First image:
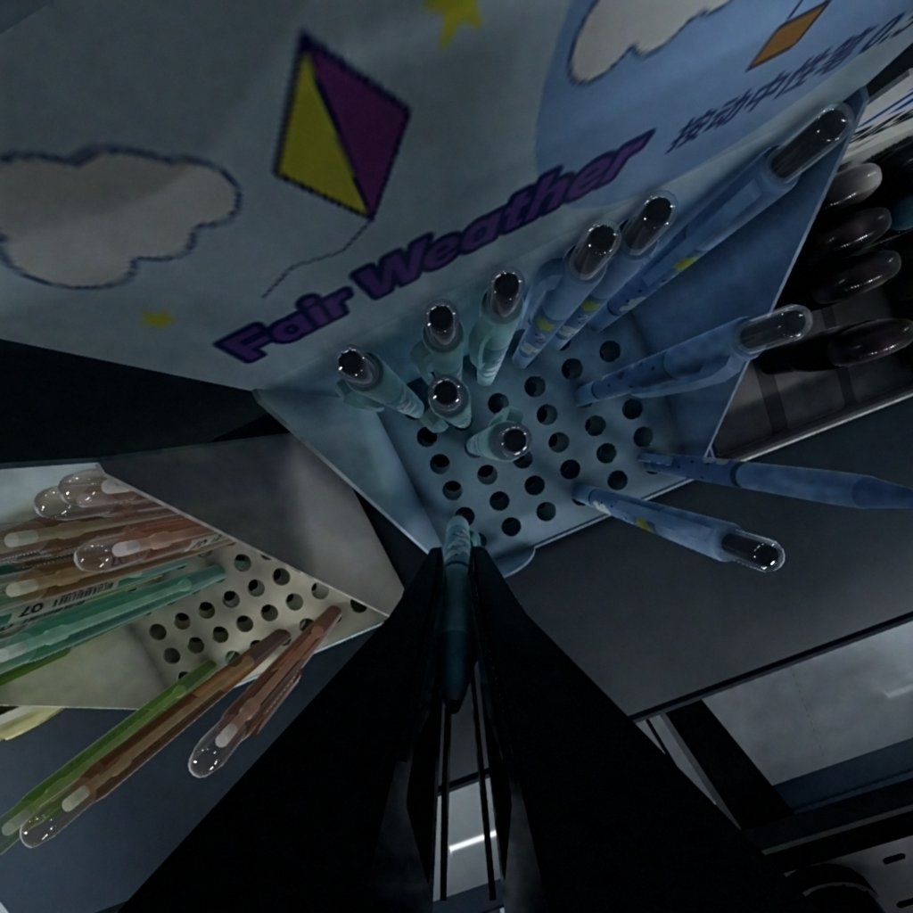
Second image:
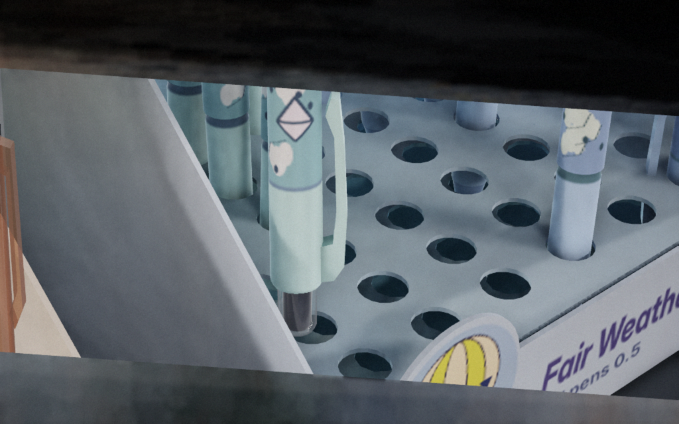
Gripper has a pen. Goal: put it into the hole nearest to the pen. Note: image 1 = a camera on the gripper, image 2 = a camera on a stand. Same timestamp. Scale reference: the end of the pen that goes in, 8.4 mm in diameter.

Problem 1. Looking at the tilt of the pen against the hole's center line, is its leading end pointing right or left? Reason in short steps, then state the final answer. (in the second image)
Leading end at (297, 329)
50 mm back along its center line: (294, 122)
If it were straight, that would be at (301, 140)
The difference has a component of 8.0 px left
At about 4.91 px/mm, that's 8.0 / 4.91 = 1.6 mm
Its tail end leans asin(1.6 / 50) = 2° that way, so its leading end points right
So: Right
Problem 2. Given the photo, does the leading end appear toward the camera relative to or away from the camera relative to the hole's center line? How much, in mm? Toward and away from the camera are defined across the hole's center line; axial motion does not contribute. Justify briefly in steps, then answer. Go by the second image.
The second image: leading end at (297, 329), hole at (310, 327)
The first image: leading end at (458, 521), hole at (464, 516)
Let g be the gap along the axis, d the offset away from the second image's camera, and s the offset to the right in the second image
s ≈ -2.9 mm
In the second image it looks -0.4 mm out along the axis: 0.77 g + 0.64 d = -0.4
In the first image it looks 2.8 mm out along the axis: 0.32 g - 0.9 d + 0.3 s = 2.8
Solving: g = 2.2 mm, d = -3.3 mm
So: Toward, 3.3 mm
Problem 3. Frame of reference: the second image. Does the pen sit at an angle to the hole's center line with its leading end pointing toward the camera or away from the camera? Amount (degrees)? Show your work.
Leading end at (297, 329)
50 mm back along its center line: (294, 122)
If it were straight, that would be at (301, 140)
The difference has a component of 19.8 px away from the camera
At about 2.78 px/mm, that's 19.8 / 2.78 = 7.1 mm
Its tail end leans asin(7.1 / 50) = 8° that way, so its leading end points toward the camera
So: Toward, 8°
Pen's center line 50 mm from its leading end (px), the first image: (457, 544)
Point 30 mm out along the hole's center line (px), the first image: (464, 536)
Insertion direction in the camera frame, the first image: [0.03, -0.14, 0.99]
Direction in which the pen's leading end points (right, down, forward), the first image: [0.01, 0.00, 1.00]
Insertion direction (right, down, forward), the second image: [-0.03, 0.80, 0.60]
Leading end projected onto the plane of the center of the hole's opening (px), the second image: (297, 337)
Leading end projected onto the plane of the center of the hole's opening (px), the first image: (458, 520)
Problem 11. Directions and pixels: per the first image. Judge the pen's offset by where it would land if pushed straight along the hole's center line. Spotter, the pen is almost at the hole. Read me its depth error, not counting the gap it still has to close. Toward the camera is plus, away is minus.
-2.3 mm
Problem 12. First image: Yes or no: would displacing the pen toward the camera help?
Yes
